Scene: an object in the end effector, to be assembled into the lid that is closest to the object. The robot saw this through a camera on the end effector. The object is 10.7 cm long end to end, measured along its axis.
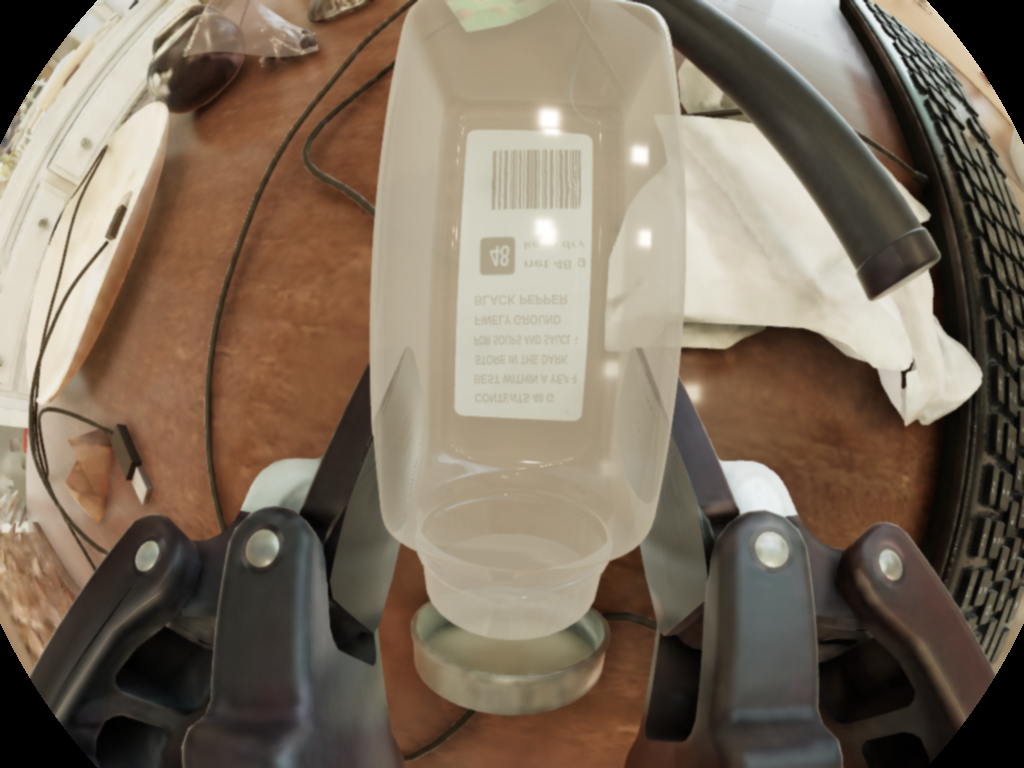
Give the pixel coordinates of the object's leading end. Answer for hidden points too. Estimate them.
(511, 579)
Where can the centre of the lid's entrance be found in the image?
(511, 624)
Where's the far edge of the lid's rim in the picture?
(512, 590)
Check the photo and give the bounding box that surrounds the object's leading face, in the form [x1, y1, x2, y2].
[425, 535, 596, 640]
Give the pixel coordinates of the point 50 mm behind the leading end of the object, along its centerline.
(524, 339)
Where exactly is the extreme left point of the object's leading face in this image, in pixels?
(427, 571)
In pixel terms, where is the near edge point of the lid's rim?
(508, 674)
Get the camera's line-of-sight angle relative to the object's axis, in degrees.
51 deg
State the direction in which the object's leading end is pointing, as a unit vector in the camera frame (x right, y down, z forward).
[-0.04, 0.98, 0.18]
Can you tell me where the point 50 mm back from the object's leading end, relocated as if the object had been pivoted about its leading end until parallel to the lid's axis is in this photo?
(523, 346)
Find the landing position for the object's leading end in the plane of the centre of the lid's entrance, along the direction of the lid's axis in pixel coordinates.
(509, 630)
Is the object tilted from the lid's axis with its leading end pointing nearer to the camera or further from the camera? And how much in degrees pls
further, 18 deg
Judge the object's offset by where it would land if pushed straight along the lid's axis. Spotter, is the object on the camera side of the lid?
Yes
